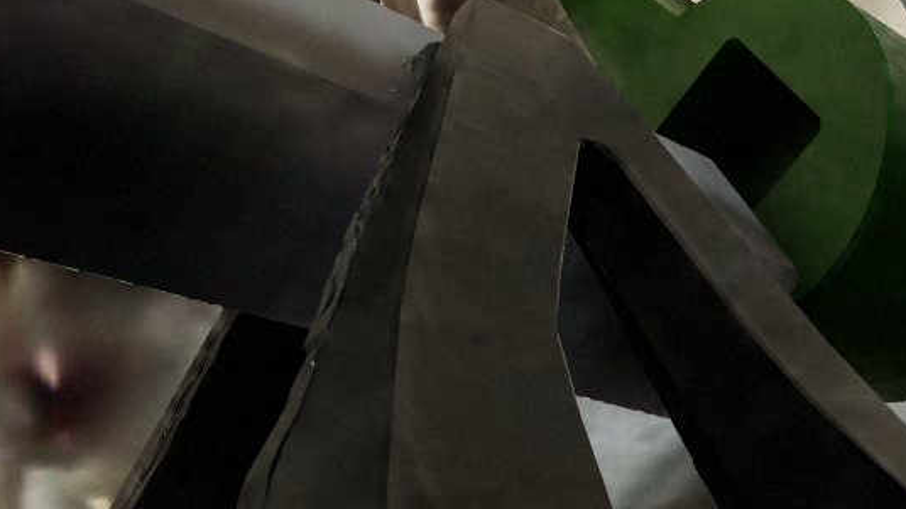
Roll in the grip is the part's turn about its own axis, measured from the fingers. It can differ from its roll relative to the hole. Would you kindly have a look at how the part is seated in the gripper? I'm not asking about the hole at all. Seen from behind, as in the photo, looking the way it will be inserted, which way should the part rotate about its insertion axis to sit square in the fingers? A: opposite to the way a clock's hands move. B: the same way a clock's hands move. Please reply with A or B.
B
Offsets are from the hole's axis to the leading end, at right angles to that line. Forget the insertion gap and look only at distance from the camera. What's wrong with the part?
Too close to the camera.
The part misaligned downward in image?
Yes
